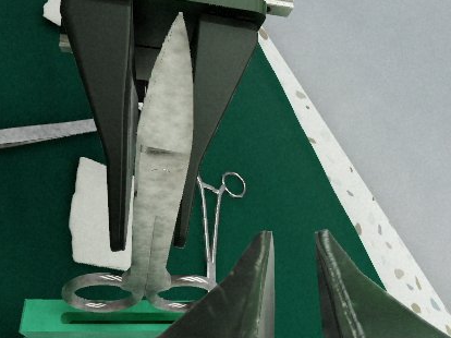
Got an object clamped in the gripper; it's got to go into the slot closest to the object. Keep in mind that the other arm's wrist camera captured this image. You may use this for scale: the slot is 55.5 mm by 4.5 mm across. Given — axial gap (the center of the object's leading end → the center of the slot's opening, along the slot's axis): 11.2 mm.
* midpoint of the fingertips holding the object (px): [148, 251]
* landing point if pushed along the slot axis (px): [143, 314]
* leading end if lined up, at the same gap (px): [135, 313]
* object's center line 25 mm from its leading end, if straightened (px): [140, 294]
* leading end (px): [142, 308]
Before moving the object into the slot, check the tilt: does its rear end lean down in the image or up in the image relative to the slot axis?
up
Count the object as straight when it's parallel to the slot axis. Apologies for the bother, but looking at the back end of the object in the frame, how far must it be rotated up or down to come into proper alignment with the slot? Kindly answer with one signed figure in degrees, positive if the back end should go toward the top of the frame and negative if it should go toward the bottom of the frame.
-11.0°
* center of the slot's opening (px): [136, 318]
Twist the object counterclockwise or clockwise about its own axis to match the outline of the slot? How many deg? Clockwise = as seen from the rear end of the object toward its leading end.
1.2° clockwise
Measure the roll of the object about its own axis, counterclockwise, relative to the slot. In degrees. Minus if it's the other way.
1.2
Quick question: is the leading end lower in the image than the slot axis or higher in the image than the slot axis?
higher
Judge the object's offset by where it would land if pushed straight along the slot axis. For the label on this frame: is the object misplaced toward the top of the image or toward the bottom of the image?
Top
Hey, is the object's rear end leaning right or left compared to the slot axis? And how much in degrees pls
2.8° right
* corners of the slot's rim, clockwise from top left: [61, 312], [207, 312], [206, 323], [59, 324]
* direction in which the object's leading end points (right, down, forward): [-0.30, 0.58, 0.76]
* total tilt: 11.4°
